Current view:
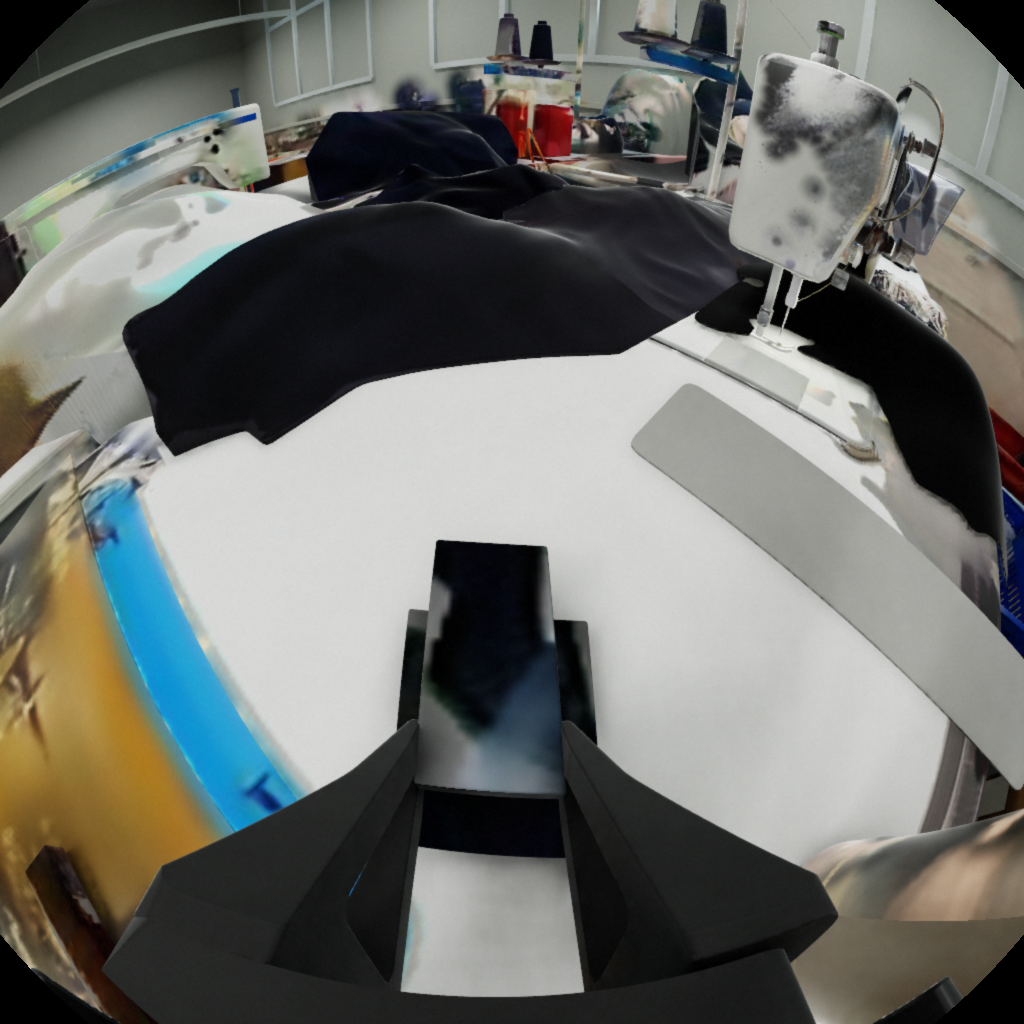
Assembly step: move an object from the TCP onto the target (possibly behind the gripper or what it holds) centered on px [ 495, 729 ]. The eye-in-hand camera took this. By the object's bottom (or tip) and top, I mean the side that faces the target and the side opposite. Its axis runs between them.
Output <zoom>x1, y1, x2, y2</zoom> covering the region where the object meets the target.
<zoom>250, 404, 870, 1024</zoom>
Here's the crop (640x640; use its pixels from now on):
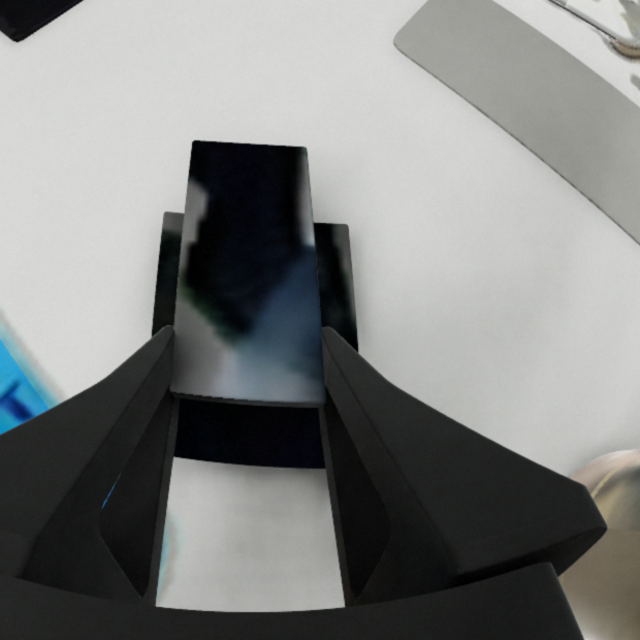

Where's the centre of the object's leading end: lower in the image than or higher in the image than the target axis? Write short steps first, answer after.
Bottom at (248, 267), target at (253, 336)
Gap along the axis ≈ 16.7 mm
Pushed straight on, it lands at (249, 286)
Its miss has a component of 49.8 px toward the top of the picture
Scale that way ≈ 3.31 px/mm
Offset = 49.8 / 3.31 = 15.0 mm
=> Higher

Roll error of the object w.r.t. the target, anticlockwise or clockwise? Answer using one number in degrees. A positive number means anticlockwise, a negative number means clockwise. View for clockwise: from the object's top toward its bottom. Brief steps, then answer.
Across its bottom, its midline runs from (183, 266) to (313, 267)
Matched to the target, that would run from (183, 265) to (313, 268)
So it's rolled about 1° anticlockwise
=> 1

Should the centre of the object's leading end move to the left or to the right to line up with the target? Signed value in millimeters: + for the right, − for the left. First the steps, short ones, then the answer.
Bottom at (248, 267), target at (253, 336)
Gap along the axis ≈ 16.7 mm
Pushed straight on, it lands at (249, 286)
Its miss has a component of 4.0 px to the left
Scale that way ≈ 3.52 px/mm
Offset = 4.0 / 3.52 = 1.1 mm
=> 1.1

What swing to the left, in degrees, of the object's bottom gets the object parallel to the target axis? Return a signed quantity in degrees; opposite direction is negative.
-1

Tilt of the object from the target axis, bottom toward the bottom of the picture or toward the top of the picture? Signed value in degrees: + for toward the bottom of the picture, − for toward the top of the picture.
6

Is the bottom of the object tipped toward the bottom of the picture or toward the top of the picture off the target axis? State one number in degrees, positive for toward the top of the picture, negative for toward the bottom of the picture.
-6

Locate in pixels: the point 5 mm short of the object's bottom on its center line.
(248, 259)

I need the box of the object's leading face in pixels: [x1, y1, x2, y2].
[174, 156, 322, 407]

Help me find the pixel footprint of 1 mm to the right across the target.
3.6

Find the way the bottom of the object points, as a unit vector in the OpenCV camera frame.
[-0.03, 0.70, 0.72]

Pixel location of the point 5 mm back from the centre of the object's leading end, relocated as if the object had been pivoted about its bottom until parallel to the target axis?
(247, 261)
